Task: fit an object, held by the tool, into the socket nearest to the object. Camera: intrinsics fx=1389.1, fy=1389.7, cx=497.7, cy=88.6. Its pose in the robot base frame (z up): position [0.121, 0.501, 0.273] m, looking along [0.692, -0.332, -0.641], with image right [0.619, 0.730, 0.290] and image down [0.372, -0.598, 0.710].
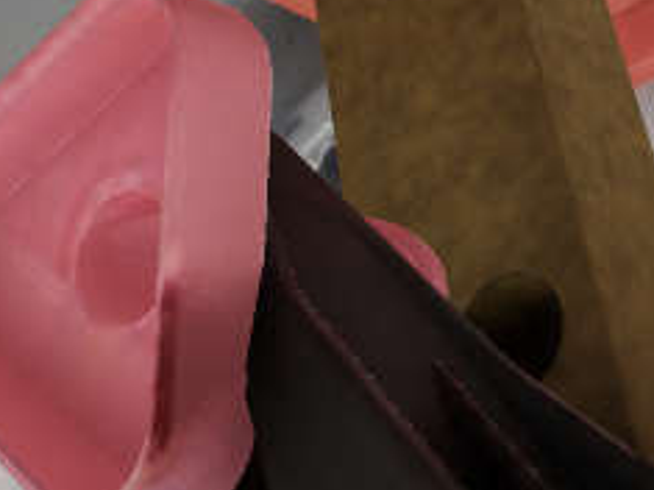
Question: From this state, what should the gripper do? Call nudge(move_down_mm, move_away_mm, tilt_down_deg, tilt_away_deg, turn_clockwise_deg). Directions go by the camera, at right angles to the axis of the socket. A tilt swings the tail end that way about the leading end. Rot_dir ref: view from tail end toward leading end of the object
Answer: nudge(-0.7, 3.4, -8, 9, 0)
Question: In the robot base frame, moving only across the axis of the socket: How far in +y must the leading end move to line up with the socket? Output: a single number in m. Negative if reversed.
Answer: -0.002
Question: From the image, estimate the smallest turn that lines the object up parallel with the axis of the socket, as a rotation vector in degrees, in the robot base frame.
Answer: [0, -12, 0]
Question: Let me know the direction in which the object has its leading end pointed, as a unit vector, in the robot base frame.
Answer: [0.98, 0.01, -0.21]
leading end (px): (401, 298)
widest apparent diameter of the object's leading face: 127 px
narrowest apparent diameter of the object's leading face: 99 px
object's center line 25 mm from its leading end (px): (263, 278)
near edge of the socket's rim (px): (556, 354)
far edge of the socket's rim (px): (462, 316)
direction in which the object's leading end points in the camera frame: [0.55, 0.21, 0.81]
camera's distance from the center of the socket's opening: 19.4 cm
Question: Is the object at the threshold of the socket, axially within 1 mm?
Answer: no
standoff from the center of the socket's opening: 0.025 m
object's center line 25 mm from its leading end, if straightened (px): (251, 238)
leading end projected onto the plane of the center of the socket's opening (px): (523, 347)
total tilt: 12°
